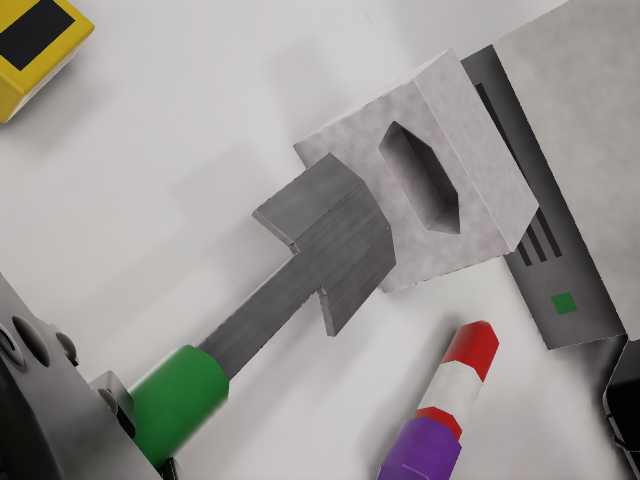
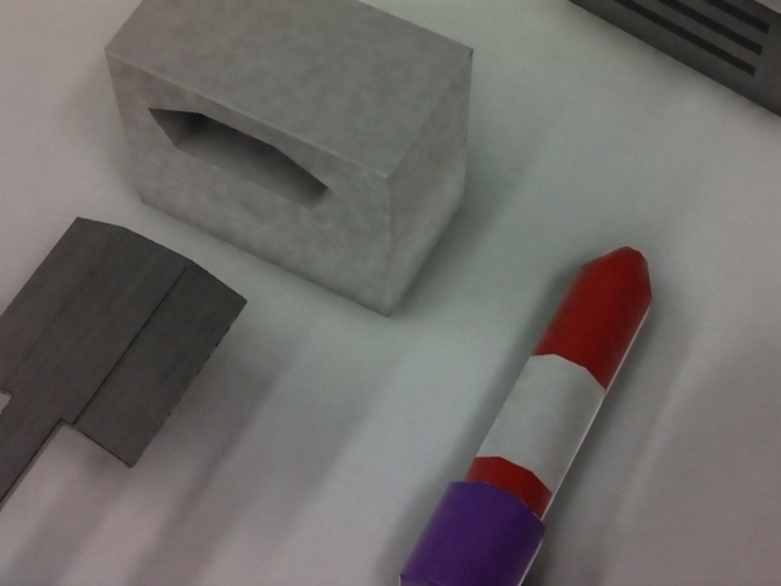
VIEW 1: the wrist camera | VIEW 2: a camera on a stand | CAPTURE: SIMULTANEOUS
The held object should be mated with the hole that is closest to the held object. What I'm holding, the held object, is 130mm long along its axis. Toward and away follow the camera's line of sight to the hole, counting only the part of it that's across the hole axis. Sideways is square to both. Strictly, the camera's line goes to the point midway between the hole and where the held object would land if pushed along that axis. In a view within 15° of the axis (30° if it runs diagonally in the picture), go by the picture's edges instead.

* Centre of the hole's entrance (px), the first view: (423, 180)
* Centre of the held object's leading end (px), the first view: (359, 210)
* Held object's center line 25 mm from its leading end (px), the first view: (317, 251)
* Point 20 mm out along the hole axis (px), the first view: (397, 209)
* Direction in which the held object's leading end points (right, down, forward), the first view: [0.49, -0.46, 0.74]
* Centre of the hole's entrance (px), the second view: (240, 155)
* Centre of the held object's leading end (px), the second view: (162, 261)
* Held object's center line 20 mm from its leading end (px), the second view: (101, 344)
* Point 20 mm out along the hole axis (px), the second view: (183, 234)
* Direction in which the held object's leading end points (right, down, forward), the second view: [0.49, -0.76, 0.43]
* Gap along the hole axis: 22.1 mm
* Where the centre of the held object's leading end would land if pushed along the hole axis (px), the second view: (224, 175)
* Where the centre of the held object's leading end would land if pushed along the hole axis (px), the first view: (390, 179)
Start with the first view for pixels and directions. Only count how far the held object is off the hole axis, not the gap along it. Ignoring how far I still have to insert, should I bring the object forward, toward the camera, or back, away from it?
I should bring it forward.
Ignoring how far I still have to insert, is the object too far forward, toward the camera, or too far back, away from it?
It's too far back.
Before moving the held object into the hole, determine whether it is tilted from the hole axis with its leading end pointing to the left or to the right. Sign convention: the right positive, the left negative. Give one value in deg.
+1
